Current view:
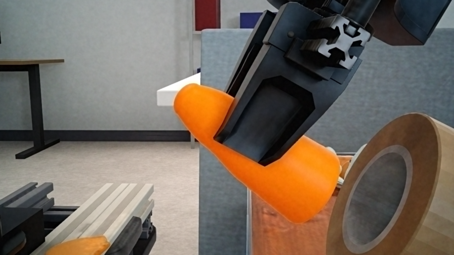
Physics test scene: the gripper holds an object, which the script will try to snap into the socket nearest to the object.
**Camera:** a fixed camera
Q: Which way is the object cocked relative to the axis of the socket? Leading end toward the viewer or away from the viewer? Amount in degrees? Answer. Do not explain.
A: 10° away
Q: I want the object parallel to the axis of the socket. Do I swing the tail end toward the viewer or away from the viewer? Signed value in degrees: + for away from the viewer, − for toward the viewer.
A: 10
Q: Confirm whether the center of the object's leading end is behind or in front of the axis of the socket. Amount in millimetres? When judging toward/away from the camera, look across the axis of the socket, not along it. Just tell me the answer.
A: 7 mm behind
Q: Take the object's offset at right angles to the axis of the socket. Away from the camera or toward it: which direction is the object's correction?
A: Toward the camera.
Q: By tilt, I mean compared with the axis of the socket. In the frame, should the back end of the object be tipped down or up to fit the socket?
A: down
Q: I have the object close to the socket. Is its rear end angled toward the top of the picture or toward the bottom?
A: Top
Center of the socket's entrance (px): (374, 197)
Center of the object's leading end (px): (313, 187)
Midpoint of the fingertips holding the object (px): (236, 148)
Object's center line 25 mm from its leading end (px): (260, 154)
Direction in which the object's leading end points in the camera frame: [0.82, 0.51, 0.26]
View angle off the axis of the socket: 65°
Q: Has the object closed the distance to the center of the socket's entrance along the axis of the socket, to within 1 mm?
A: No
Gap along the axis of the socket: 20 mm
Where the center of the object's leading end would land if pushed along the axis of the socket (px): (360, 209)
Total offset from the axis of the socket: 9 mm
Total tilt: 12°
